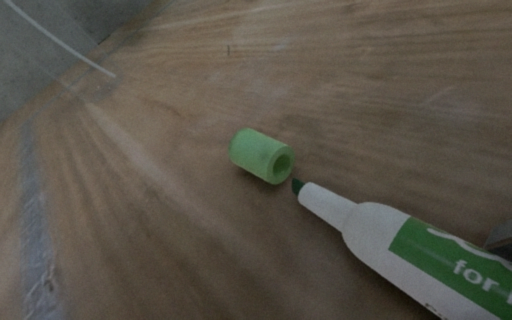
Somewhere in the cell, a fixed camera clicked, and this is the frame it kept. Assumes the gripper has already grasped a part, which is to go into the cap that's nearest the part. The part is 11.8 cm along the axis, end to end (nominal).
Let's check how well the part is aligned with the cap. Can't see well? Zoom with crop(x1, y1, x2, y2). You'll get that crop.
crop(260, 130, 390, 260)
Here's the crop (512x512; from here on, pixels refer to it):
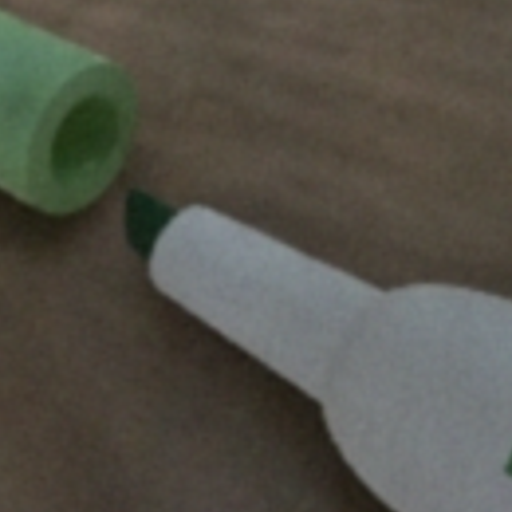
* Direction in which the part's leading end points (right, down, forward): [-0.63, -0.36, 0.69]
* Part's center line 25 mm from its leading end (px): [388, 353]
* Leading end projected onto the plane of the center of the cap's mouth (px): [72, 174]
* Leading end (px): [125, 203]
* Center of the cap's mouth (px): [85, 140]
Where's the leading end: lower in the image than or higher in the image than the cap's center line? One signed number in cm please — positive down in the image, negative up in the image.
0.34
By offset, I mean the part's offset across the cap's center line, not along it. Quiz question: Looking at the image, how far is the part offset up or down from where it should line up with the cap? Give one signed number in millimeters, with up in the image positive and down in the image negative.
-3.4 mm
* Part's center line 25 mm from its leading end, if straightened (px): [394, 350]
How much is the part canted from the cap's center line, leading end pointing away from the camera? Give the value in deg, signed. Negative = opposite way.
1.7
